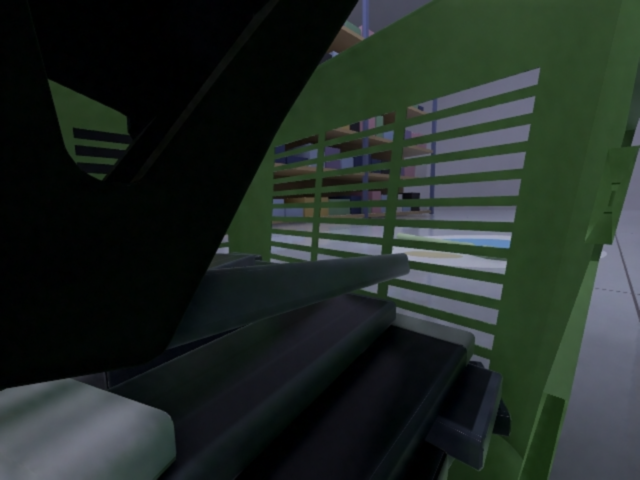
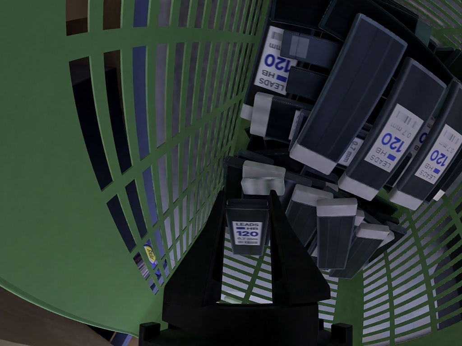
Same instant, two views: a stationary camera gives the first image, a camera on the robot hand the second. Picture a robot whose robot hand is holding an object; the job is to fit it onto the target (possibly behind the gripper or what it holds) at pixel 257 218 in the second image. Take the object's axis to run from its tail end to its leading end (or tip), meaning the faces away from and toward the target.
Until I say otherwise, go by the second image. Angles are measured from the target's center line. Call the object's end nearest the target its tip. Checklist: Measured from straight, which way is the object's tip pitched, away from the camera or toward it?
The tip is pitched 5.3° toward the camera.
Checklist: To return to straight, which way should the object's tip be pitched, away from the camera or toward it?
The tip should be pitched 5.3° away from the camera.
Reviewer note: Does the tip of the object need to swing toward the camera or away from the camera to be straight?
The tip needs to swing 5.3° away from the camera.
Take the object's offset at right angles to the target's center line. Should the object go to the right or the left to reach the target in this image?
The right
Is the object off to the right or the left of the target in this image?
The left
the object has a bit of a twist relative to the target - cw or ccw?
ccw
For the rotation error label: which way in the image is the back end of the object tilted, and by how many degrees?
Right, 14.2°
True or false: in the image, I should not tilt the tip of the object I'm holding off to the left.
True
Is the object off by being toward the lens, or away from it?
Away from the lens, 2 mm.
